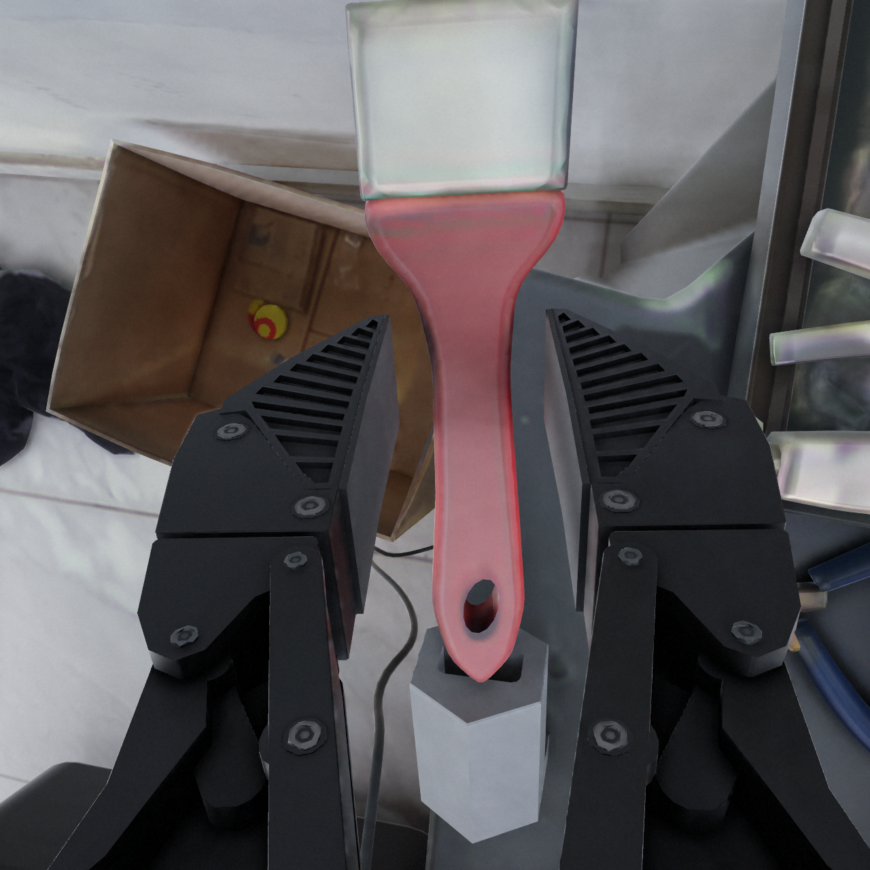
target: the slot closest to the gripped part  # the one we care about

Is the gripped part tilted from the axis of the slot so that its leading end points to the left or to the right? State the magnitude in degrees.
0 degrees
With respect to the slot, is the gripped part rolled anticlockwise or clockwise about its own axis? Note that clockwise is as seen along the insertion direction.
Anticlockwise
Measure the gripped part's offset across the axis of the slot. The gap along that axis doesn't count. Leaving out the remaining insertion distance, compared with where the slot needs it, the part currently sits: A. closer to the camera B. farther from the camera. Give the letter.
A
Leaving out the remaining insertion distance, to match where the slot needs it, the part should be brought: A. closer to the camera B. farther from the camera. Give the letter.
B
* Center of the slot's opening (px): x=480, y=663
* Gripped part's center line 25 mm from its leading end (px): x=478, y=607
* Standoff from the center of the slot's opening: 9 mm
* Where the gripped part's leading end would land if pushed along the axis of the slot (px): x=481, y=693
